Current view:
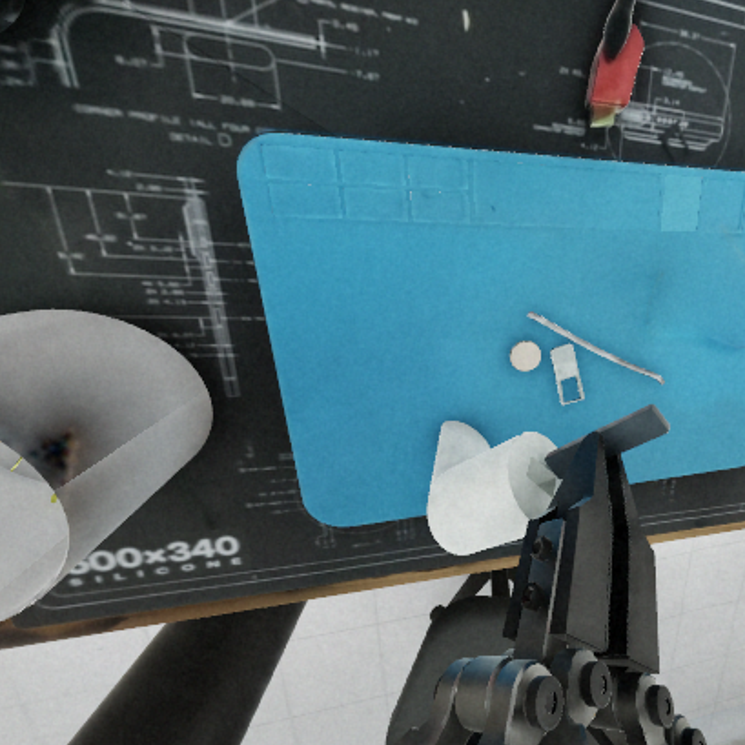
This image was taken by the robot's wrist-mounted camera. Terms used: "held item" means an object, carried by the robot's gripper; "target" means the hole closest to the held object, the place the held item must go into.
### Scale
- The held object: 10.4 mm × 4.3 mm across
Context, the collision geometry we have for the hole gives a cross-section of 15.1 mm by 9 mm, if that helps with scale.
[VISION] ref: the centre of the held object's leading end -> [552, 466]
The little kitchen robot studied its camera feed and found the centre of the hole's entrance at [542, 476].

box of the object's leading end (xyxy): [542, 452, 562, 480]
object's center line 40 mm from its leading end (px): [637, 427]
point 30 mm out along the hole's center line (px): [606, 450]
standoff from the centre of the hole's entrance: 2.4 mm
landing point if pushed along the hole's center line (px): [548, 468]

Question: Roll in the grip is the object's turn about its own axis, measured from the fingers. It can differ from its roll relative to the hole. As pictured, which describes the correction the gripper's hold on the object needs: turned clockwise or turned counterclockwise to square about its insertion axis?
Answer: It needs to be turned counterclockwise.

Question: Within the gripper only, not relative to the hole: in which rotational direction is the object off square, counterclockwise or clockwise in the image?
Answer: Clockwise

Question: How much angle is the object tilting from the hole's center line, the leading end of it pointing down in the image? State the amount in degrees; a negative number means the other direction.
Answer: 2

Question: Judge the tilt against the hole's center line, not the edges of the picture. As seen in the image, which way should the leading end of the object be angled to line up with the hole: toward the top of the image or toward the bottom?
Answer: top

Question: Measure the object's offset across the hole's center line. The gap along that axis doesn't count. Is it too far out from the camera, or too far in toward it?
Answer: Too far out from the camera, 5.1 mm.

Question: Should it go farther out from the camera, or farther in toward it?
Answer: Farther in toward the camera, 5.1 mm.

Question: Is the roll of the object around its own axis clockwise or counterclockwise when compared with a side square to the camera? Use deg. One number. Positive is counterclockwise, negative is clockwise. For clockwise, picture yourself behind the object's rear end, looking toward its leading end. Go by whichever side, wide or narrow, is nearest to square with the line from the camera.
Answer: 22

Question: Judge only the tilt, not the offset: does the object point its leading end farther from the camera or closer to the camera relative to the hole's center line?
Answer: farther

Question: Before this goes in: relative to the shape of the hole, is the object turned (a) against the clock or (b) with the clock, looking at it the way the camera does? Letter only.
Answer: b
